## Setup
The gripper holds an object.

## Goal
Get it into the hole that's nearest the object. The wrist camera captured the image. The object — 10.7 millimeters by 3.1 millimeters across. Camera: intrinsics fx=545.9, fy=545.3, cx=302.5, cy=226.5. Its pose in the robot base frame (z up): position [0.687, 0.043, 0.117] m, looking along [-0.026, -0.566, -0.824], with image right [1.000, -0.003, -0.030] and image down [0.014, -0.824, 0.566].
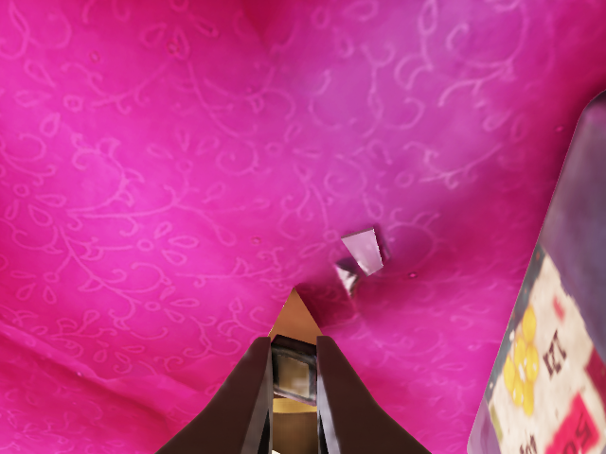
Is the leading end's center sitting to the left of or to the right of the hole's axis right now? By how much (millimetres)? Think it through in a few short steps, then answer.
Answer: Leading end at [297, 396], hole at [298, 405]
Gap along the axis ≈ 2.2 mm
Pushed straight in, it lands at [297, 402]
Its miss has a component of 1.0 px left
Scale that way ≈ 4.5 px/mm
Offset = 1.0 / 4.5 = 0.2 mm
So: left, 0.2 mm
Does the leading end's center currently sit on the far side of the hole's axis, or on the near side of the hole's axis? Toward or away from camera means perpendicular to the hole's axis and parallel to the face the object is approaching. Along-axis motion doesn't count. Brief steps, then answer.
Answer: Leading end at [297, 396], hole at [298, 405]
Gap along the axis ≈ 2.2 mm
Pushed straight in, it lands at [297, 402]
Its miss has a component of 2.6 px to the far side
Scale that way ≈ 3.75 px/mm
Offset = 2.6 / 3.75 = 0.7 mm
So: far side
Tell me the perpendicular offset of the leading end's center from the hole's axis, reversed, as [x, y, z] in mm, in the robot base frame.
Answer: [0.3, 0.0, 0.7]
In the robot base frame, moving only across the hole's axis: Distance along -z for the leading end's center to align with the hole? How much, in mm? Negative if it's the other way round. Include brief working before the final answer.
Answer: Move right ≈ 0.2 mm, along [1.00, 0.00, -0.05]
Move to the far side ≈ -0.7 mm, along [-0.05, 0.00, -1.00]
z: 0.2 × -0.05 + -0.7 × -1.0 = 0.7 mm
So: -0.7
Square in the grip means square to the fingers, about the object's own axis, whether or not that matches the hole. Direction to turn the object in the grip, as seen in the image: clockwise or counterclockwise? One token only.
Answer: counterclockwise
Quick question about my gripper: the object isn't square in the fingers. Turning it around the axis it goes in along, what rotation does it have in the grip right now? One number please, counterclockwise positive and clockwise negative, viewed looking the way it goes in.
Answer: -23°
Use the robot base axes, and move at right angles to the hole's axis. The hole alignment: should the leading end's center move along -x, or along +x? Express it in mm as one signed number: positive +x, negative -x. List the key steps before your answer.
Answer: Move right ≈ 0.2 mm, along [1.00, 0.00, -0.05]
Move to the far side ≈ -0.7 mm, along [-0.05, 0.00, -1.00]
x: 0.2 × 1.0 + -0.7 × -0.05 = 0.2 mm
So: 0.2
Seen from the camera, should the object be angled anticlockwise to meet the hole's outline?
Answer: Yes
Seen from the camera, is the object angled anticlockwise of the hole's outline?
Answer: No
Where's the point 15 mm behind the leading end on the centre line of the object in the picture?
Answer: [295, 347]
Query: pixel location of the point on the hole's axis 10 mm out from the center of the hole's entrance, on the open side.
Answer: [297, 374]
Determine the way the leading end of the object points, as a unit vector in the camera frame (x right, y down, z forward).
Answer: [0.01, 0.84, 0.55]
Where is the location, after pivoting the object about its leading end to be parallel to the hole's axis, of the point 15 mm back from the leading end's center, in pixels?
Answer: [296, 348]
